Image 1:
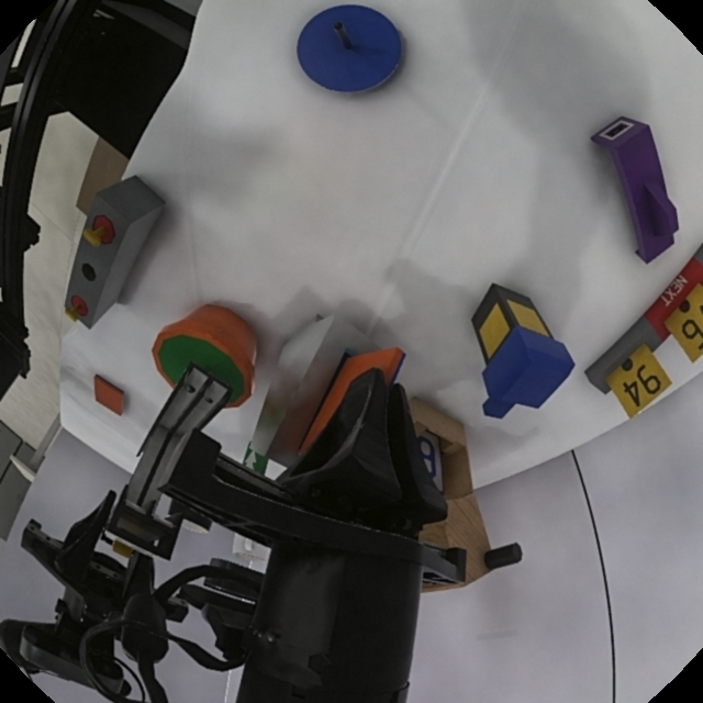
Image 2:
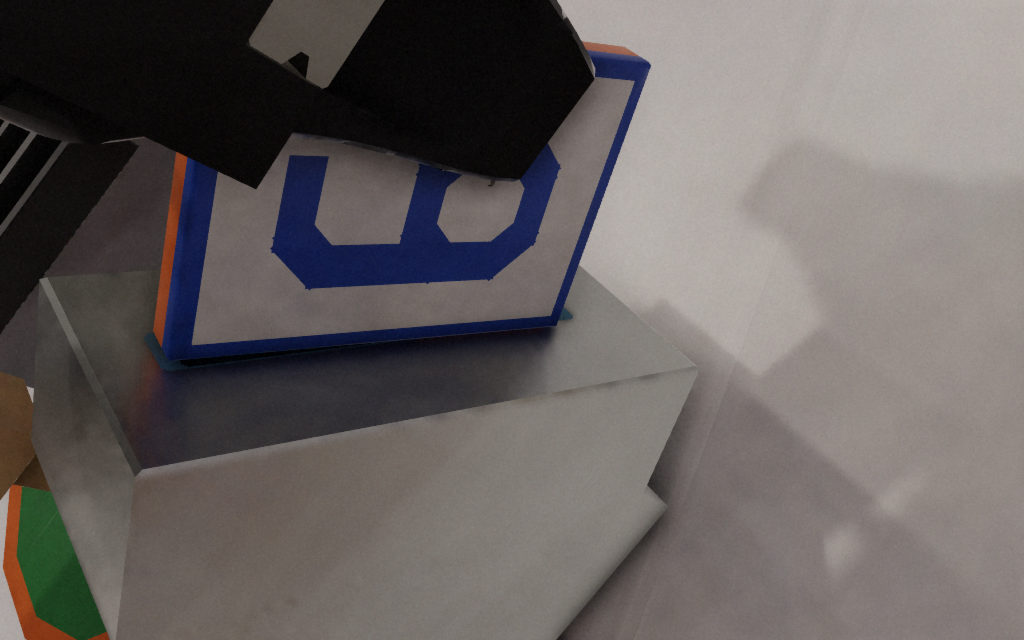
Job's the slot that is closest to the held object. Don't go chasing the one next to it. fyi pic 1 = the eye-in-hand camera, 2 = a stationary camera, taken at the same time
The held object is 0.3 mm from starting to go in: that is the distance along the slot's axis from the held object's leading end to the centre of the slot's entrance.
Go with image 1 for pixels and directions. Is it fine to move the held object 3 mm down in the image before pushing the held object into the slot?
Not yet. That move goes the wrong way. Twist the held object 2° counterclockwise, as seen from its tail end. Move the held object 3 mm up in the image. Then guide it straight in.
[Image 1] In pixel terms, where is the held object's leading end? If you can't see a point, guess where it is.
(328, 406)
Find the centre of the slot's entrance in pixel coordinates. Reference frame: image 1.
(327, 401)
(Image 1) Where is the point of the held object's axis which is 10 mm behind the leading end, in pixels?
(336, 406)
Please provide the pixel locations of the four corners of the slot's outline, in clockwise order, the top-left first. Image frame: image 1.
(345, 351), (354, 358), (309, 455), (297, 450)
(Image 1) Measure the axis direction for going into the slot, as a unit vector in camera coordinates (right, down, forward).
[-0.55, 0.13, 0.83]
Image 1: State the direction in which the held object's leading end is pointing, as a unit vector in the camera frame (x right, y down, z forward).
[-0.55, 0.14, 0.83]
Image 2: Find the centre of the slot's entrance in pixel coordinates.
(385, 325)
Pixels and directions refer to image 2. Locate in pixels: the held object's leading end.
(377, 330)
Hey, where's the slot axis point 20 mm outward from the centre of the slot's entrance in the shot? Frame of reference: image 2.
(413, 219)
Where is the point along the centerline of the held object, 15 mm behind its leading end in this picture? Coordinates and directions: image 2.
(398, 250)
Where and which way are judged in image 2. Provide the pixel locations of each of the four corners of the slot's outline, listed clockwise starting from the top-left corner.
(163, 333), (535, 294), (562, 318), (183, 367)
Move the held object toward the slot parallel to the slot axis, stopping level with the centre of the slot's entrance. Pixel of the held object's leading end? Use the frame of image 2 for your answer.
(377, 332)
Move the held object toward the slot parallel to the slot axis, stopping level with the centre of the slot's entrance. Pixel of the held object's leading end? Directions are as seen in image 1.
(328, 406)
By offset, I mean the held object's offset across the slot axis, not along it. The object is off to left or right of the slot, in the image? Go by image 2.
Left
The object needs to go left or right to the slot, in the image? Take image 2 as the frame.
Right
